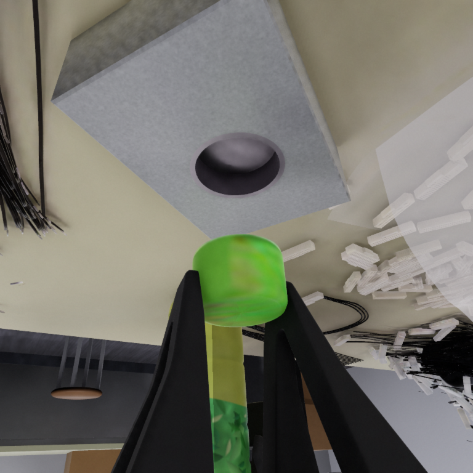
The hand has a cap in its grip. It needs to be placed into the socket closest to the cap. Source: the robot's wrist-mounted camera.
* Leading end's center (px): (237, 258)
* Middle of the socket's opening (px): (237, 168)
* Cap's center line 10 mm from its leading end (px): (239, 285)
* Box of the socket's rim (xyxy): [195, 137, 279, 195]
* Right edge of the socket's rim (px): (279, 166)
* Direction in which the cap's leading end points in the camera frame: [-0.05, -0.83, 0.55]
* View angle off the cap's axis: 60°
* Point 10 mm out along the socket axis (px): (238, 190)
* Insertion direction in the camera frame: [-0.05, -0.85, 0.53]
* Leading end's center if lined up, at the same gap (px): (243, 249)
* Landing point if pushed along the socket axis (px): (232, 179)

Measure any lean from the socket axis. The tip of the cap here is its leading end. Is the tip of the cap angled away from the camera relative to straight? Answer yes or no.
yes

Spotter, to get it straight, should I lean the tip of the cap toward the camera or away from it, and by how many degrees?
Toward the camera, 2°

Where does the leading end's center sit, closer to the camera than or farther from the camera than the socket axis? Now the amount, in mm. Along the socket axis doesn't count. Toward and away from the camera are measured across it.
6 mm farther

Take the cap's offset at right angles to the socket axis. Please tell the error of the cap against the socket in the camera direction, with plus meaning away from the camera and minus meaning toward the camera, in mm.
+6 mm
